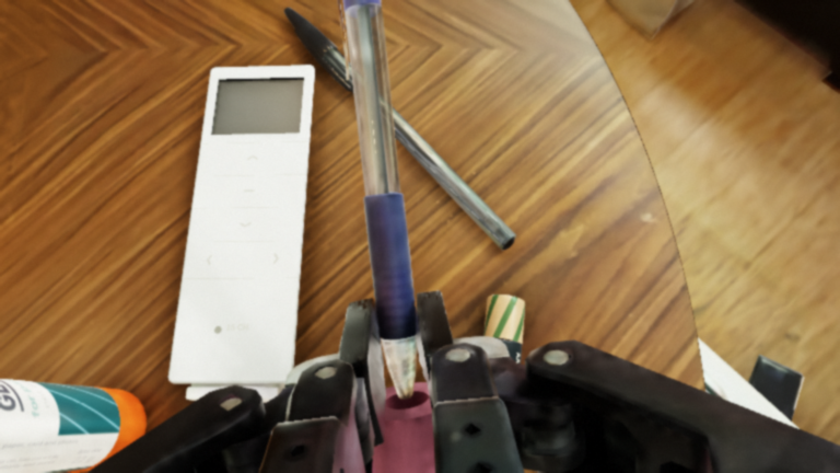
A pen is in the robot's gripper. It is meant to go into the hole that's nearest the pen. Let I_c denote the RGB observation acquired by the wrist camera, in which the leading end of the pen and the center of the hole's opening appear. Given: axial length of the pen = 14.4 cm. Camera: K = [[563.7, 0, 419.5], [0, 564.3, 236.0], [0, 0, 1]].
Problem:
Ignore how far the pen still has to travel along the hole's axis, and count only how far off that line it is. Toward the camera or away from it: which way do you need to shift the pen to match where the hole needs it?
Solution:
Toward
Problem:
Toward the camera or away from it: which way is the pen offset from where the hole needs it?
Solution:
Away
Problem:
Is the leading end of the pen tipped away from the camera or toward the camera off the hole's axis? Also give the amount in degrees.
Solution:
away, 5°
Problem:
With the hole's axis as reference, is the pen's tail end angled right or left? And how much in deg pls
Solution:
right, 1°
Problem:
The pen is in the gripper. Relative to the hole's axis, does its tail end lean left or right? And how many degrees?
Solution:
right, 1°
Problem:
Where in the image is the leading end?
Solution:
(405, 397)
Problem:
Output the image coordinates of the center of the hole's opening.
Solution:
(406, 399)
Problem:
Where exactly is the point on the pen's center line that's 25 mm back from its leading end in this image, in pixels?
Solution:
(396, 312)
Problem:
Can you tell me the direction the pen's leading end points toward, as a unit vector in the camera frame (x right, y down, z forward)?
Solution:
[0.10, 0.98, 0.16]
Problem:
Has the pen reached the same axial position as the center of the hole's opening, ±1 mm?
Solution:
yes
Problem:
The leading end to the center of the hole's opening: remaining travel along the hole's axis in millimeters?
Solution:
0 mm
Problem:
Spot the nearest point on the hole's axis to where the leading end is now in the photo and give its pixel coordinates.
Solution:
(406, 399)
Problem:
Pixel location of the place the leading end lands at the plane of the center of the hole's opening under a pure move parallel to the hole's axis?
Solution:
(405, 397)
